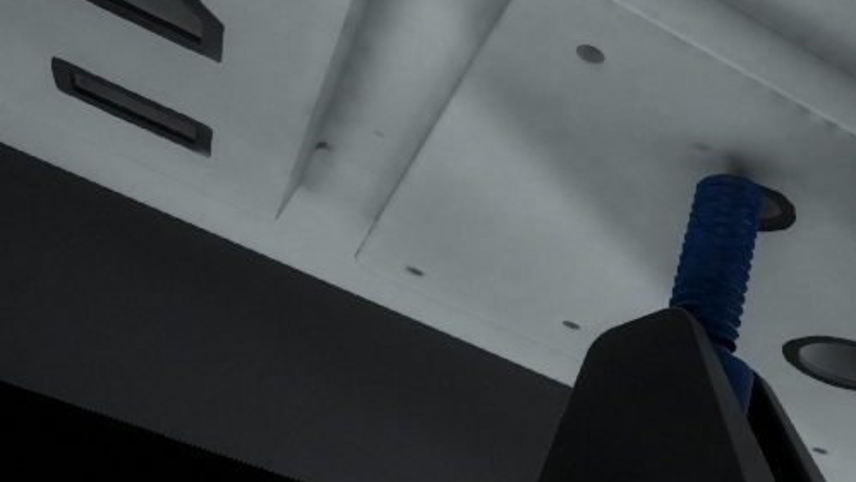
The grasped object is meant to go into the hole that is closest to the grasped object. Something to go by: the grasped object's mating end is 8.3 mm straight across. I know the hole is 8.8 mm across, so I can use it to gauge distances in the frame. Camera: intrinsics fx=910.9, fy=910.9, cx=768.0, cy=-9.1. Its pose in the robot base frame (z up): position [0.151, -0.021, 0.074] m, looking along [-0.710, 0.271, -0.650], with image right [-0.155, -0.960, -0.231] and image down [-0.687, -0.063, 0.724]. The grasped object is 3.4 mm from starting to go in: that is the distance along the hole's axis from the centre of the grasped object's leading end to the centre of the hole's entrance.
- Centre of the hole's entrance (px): (748, 207)
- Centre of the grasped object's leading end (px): (730, 189)
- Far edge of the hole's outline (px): (743, 222)
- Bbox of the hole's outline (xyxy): [716, 188, 781, 224]
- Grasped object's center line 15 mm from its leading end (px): (703, 311)
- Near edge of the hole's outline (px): (753, 191)
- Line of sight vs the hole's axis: 63 deg
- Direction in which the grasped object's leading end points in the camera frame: [0.17, -0.75, 0.64]
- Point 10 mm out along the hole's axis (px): (728, 278)
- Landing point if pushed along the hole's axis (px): (738, 165)

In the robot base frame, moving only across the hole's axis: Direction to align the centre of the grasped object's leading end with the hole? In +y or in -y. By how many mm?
+y, 0.4 mm

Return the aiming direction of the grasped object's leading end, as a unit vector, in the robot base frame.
[0.03, 0.05, -1.00]

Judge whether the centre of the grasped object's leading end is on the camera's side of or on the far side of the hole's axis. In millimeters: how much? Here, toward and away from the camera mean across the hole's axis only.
Camera's side, 9.5 mm

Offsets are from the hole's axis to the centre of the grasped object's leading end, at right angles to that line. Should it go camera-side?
No.

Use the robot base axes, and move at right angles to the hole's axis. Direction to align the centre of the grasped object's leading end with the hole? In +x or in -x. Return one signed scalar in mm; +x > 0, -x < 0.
-9.9

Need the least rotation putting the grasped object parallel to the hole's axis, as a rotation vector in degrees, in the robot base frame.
[-3, 2, 0]

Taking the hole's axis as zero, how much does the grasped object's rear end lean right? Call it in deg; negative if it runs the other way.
4

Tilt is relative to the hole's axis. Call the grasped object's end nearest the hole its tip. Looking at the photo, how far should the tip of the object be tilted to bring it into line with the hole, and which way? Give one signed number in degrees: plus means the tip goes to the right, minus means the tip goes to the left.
4°
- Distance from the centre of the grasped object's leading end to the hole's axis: 9.9 mm
